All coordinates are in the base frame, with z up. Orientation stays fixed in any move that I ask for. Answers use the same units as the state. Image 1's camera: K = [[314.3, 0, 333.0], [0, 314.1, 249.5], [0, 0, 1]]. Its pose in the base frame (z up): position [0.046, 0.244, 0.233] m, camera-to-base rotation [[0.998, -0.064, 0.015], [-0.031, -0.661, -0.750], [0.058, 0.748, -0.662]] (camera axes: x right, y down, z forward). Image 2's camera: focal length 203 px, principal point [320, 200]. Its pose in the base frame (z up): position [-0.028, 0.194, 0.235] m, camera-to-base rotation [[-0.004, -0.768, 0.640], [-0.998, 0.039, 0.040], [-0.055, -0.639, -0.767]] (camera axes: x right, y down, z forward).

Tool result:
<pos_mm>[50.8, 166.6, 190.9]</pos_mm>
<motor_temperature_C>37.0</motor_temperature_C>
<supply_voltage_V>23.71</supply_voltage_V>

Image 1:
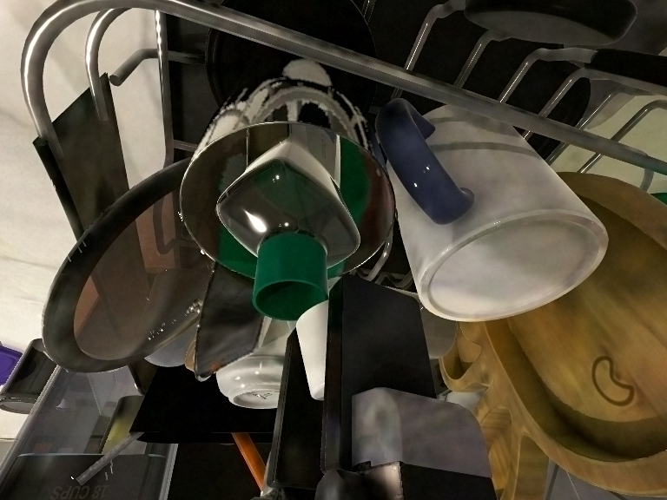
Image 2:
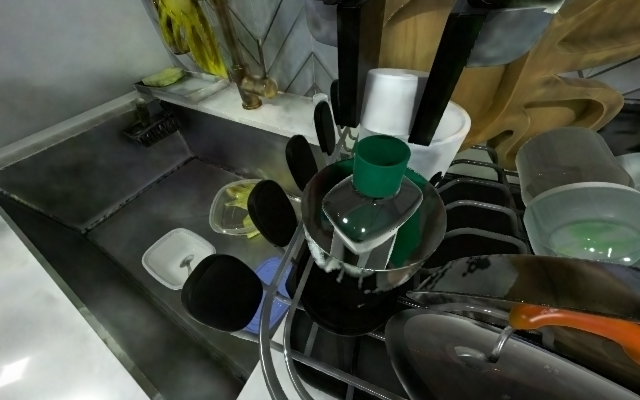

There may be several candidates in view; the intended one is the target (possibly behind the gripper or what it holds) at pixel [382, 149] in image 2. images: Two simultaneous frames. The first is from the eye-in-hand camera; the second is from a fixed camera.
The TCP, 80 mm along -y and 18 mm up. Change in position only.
[0.0, -80.0, 18.0]
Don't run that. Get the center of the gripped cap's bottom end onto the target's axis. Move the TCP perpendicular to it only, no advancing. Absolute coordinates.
[38.5, 171.1, 190.9]
